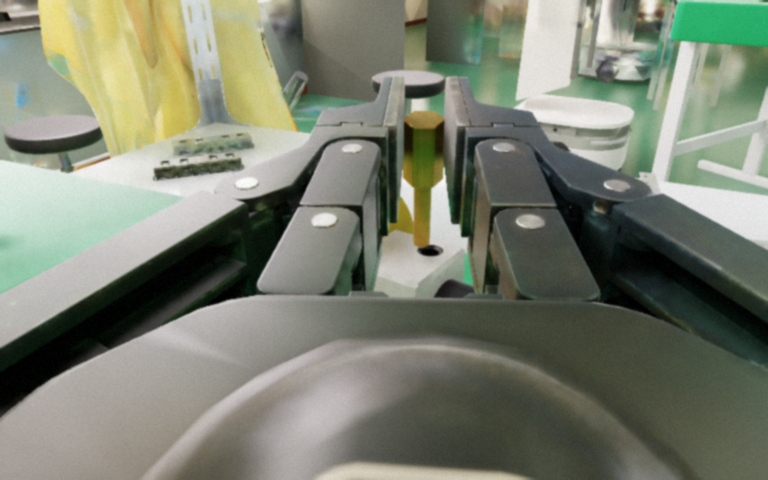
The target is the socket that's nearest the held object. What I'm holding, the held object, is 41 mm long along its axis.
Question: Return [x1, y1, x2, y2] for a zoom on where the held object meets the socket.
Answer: [300, 120, 470, 290]
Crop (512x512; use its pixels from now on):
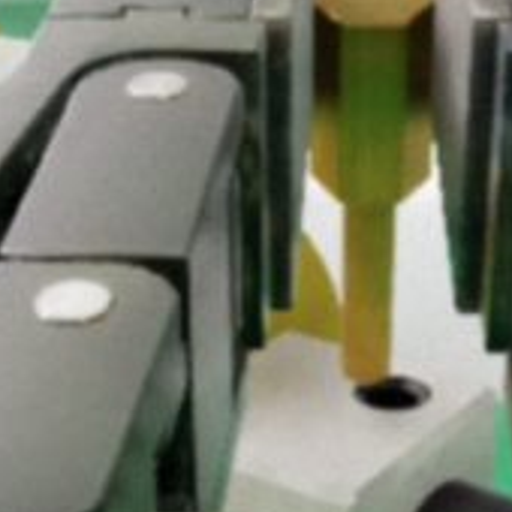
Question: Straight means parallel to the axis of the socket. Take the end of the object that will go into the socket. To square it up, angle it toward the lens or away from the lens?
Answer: Toward the lens
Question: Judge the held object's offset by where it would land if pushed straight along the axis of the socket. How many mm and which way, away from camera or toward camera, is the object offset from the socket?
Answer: 2.7 mm toward the camera.
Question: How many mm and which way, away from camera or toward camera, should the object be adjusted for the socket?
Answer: 2.7 mm away from the camera.
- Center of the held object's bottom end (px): [365, 374]
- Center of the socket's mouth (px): [392, 392]
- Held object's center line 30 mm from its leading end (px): [372, 109]
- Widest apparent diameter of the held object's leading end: 50 px
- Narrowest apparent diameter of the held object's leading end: 30 px
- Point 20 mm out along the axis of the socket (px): [396, 209]
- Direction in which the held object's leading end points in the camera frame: [0.02, 0.80, 0.60]
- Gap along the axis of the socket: 3.4 mm
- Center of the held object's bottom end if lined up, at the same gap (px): [392, 363]
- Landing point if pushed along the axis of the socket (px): [364, 404]
